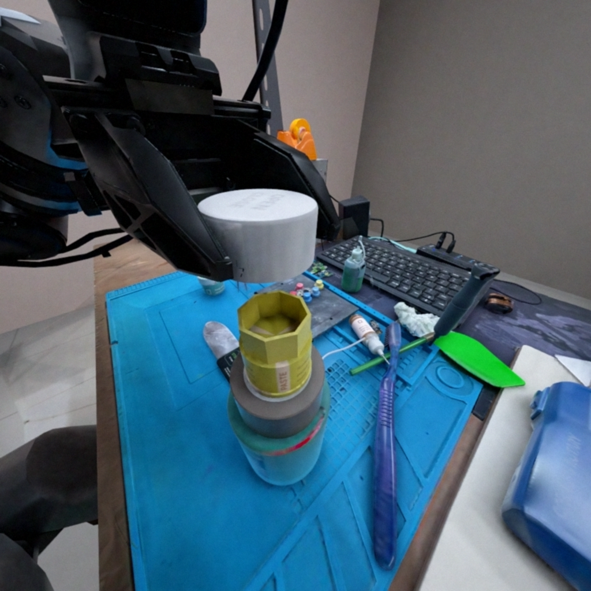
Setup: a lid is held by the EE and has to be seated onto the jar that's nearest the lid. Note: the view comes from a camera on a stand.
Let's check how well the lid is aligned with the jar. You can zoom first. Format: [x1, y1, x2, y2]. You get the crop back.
[150, 150, 370, 370]
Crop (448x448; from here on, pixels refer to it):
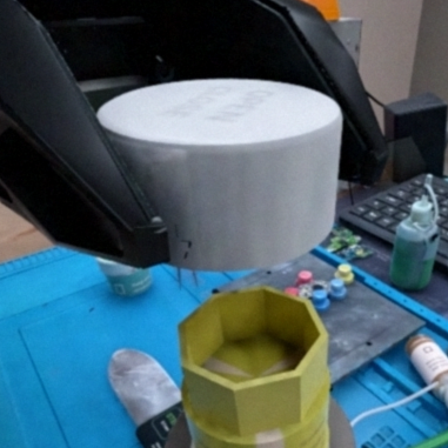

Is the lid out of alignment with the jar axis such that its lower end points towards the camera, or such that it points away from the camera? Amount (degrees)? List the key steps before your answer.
If it were straight, the lid would be seen about 65° from end-on
It's seen about 63° from end-on
Its back end leans 65 - 63 = 2° towards the camera, so its lower end points away from the camera
Answer: Away, 2°

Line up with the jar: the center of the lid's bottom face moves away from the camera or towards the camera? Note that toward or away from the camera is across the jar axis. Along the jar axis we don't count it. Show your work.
Lower end at (232, 213), jar at (251, 329)
Gap along the axis ≈ 23.7 mm
Pushed straight on, it lands at (244, 319)
Its miss has a component of 11.1 px away from the camera
Scale that way ≈ 3.23 px/mm
Offset = 11.1 / 3.23 = 3.4 mm
Answer: Towards

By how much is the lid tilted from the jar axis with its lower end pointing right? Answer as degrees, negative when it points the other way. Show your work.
Lower end at (232, 213)
10 mm back along its center line: (227, 154)
If it were straight, that would be at (226, 154)
The difference has a component of 1.0 px right
At about 6.52 px/mm, that's 1.0 / 6.52 = 0.2 mm
Its back end leans asin(0.2 / 10) = 1° that way, so its lower end points left
Answer: -1

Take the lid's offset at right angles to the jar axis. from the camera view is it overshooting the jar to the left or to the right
to the left

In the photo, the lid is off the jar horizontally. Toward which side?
The left side
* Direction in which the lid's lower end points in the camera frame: [-0.02, 0.78, 0.63]
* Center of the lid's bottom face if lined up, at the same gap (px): (241, 221)
